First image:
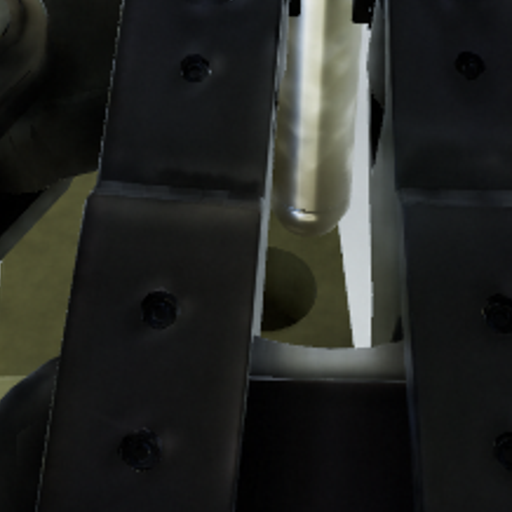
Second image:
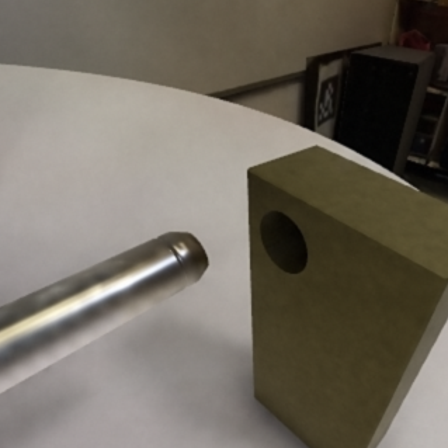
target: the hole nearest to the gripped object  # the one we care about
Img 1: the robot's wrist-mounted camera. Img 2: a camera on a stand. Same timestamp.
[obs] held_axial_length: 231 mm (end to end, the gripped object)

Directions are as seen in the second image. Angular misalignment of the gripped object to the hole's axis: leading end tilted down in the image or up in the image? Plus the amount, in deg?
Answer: Down, 1°
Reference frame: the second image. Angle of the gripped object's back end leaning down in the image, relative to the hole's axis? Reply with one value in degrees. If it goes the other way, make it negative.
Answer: -1
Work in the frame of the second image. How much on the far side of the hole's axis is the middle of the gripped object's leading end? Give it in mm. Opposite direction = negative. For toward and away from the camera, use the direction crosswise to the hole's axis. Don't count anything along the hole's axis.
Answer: 1
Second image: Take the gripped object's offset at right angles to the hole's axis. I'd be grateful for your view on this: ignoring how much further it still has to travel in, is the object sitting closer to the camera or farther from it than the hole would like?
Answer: farther
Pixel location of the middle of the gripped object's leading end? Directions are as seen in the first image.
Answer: [308, 219]
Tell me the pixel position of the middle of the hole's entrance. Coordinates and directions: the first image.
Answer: [262, 287]
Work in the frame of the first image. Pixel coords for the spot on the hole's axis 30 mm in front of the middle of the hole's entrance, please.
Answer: [262, 133]
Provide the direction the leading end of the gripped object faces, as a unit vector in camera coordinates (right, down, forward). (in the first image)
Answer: [-0.04, 0.75, 0.67]
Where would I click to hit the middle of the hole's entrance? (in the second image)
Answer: [282, 243]
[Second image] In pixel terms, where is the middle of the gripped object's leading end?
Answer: [200, 249]
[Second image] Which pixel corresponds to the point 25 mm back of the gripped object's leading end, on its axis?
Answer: [62, 311]
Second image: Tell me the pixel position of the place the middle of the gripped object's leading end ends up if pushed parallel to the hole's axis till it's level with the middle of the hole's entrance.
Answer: [265, 218]
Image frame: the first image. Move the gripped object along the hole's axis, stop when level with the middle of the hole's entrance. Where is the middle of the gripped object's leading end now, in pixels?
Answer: [305, 307]
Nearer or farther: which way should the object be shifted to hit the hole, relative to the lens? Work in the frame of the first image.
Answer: Farther
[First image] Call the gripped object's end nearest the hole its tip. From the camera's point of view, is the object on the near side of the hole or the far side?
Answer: The near side.
